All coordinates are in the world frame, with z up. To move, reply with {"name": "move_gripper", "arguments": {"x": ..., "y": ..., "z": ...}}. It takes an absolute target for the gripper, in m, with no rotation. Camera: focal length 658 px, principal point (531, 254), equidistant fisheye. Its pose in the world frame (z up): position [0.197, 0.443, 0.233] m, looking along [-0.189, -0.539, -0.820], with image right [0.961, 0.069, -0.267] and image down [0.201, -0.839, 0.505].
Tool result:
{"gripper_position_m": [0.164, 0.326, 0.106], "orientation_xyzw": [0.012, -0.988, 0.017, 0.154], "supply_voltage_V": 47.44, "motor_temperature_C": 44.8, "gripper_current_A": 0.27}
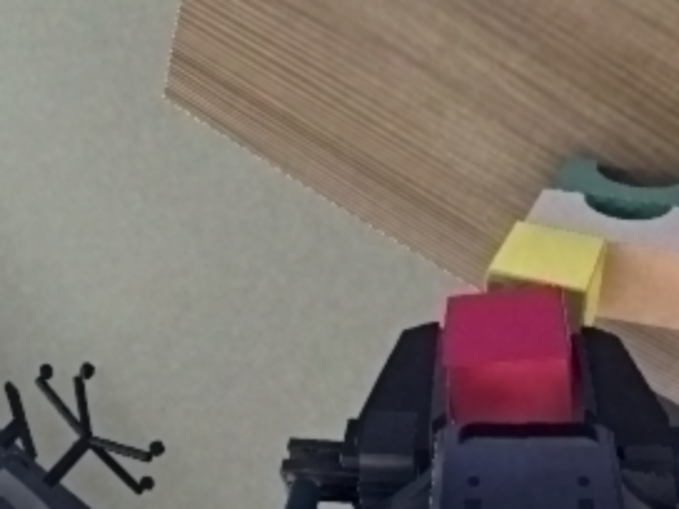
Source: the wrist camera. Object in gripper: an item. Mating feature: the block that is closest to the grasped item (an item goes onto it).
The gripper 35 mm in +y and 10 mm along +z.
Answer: {"name": "move_gripper", "arguments": {"x": 0.164, "y": 0.361, "z": 0.116}}
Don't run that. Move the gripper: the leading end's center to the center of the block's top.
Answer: {"name": "move_gripper", "arguments": {"x": 0.168, "y": 0.325, "z": 0.099}}
